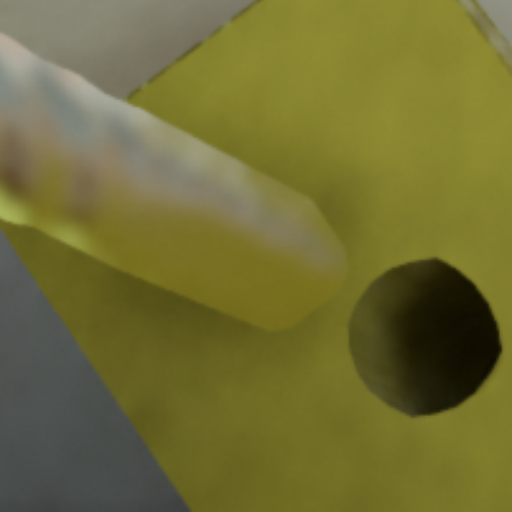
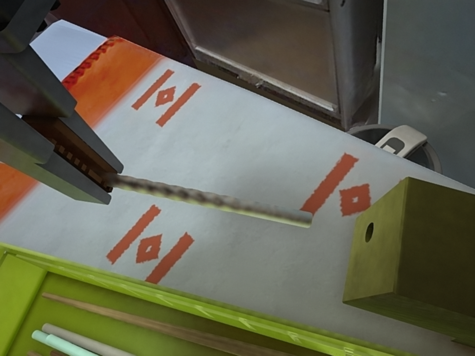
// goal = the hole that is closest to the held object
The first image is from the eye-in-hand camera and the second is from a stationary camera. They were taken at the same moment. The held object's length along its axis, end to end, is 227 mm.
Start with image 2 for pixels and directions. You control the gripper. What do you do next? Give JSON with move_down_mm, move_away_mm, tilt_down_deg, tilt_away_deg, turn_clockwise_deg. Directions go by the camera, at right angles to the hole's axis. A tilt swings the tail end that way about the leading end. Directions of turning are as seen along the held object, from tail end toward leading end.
{"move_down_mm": -1.8, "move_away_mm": -1.5, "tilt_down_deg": -5, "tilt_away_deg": -2, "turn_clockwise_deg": 0}
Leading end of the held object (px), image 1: (288, 263)
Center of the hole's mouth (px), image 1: (424, 336)
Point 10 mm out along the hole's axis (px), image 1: (383, 312)
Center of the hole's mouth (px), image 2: (369, 232)
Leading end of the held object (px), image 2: (311, 220)
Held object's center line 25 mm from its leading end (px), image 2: (244, 206)
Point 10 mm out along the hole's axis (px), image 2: (341, 224)
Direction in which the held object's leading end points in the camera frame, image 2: [0.97, 0.19, -0.12]
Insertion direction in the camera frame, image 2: [0.96, 0.27, -0.09]
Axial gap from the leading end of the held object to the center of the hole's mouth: 20 mm
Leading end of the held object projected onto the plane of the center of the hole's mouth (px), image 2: (366, 236)
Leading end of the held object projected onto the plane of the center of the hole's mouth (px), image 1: (381, 317)

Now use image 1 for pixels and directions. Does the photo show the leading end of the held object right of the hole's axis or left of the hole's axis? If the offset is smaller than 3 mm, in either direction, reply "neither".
neither

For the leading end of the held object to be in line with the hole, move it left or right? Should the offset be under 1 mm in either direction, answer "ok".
Right
